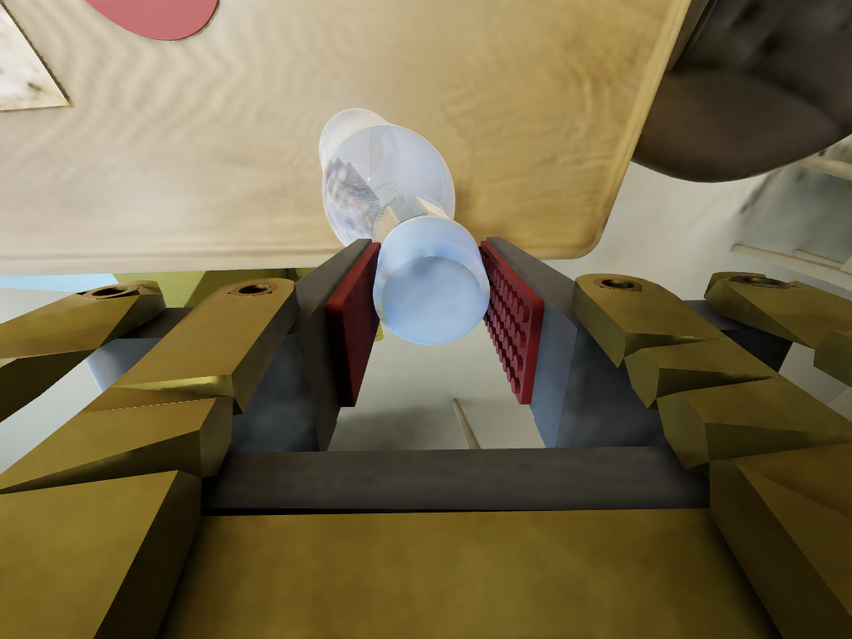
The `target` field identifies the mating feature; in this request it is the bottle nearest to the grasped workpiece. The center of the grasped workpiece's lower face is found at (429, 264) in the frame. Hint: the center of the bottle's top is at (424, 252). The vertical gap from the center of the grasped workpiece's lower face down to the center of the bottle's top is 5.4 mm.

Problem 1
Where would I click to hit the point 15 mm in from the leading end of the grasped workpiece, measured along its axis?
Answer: (430, 288)

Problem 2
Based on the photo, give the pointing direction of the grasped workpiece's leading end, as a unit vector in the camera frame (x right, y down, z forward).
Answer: [-0.02, -0.58, 0.81]

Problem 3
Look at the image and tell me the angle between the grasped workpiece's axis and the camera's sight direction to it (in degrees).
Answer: 26

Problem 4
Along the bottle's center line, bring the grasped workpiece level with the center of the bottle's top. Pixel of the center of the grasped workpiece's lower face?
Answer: (424, 257)

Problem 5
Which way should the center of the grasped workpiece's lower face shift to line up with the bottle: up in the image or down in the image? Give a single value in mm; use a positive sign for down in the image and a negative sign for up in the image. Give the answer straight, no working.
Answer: -1.8

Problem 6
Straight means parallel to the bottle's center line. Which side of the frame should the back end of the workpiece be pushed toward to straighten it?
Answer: Right

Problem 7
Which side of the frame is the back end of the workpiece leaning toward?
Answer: Left
